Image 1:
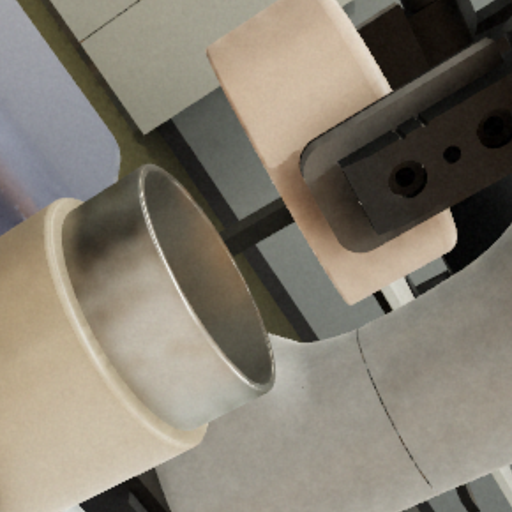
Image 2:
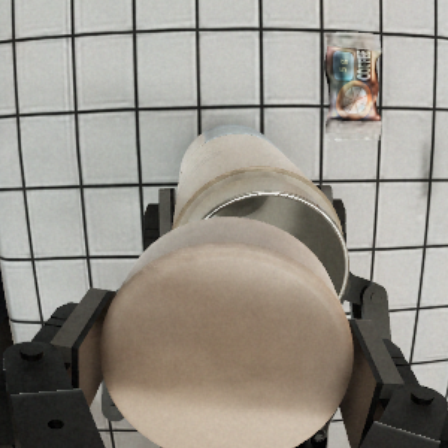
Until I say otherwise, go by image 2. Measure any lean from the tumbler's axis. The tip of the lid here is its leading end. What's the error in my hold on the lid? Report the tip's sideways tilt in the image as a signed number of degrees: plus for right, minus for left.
5°
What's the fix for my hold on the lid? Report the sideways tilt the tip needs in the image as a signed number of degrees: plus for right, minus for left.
-5°
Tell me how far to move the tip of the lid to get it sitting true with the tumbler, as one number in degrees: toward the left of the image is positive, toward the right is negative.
5°
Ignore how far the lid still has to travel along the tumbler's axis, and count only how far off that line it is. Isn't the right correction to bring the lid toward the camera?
Yes
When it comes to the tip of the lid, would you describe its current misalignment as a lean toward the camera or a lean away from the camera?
Away
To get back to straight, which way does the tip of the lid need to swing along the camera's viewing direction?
Toward the camera
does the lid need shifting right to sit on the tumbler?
yes
